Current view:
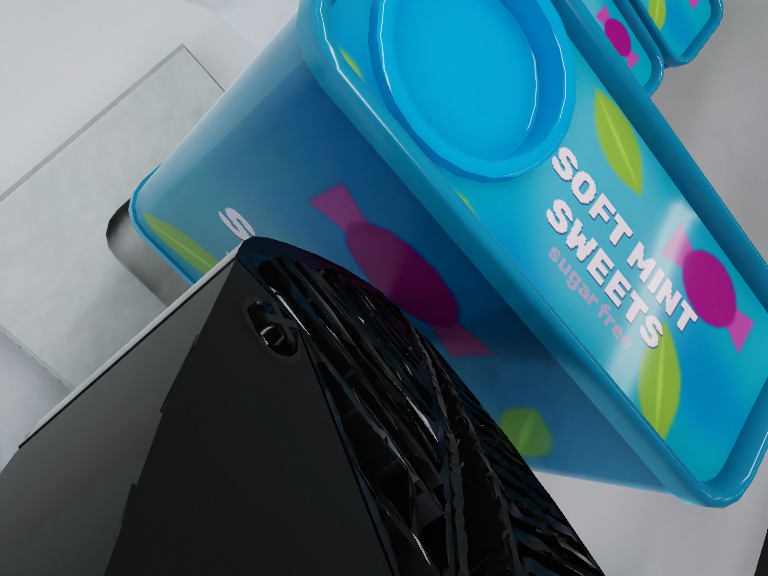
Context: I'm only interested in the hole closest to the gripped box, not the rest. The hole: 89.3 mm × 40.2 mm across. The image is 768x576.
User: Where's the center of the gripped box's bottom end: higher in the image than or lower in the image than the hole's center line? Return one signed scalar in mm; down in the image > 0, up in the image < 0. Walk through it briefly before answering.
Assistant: Leading end at [297, 289], hole at [255, 296]
Gap along the axis ≈ 44.9 mm
Pushed straight in, it lands at [238, 294]
Its miss has a component of 3.1 px up in the image
Scale that way ≈ 3.37 px/mm
Offset = 3.1 / 3.37 = 0.9 mm
Final answer: -0.9
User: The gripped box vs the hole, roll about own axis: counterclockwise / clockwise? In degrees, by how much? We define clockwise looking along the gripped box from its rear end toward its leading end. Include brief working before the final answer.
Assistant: Across its leading end, its midline runs from [169, 157] to [409, 405]
Matched to the hole, that would run from [167, 158] to [410, 404]
So it's rolled about 1° clockwise
Final answer: 1° clockwise
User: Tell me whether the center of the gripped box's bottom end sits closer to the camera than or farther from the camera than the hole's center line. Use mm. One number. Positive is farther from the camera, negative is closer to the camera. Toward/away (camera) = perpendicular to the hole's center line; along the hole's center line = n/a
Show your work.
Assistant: Leading end at [297, 289], hole at [255, 296]
Gap along the axis ≈ 44.9 mm
Pushed straight in, it lands at [238, 294]
Its miss has a component of 16.2 px closer to the camera
Scale that way ≈ 3.25 px/mm
Offset = 16.2 / 3.25 = 5.0 mm
Final answer: -5.0
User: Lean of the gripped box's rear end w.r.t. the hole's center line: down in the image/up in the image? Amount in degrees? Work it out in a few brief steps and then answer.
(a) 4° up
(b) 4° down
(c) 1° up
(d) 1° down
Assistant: Leading end at [297, 289]
50 mm back along its center line: [402, 261]
If it were straight, that would be at [403, 280]
The difference has a component of 19.5 px up in the image
At about 5.51 px/mm, that's 19.5 / 5.51 = 3.5 mm
Its rear end leans asin(3.5 / 50) = 4° that way, so its leading end points down in the image
Final answer: a
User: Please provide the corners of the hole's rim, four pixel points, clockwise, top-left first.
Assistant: [90, 234], [194, 139], [389, 347], [311, 444]
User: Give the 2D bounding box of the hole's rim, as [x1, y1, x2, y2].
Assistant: [90, 139, 389, 444]
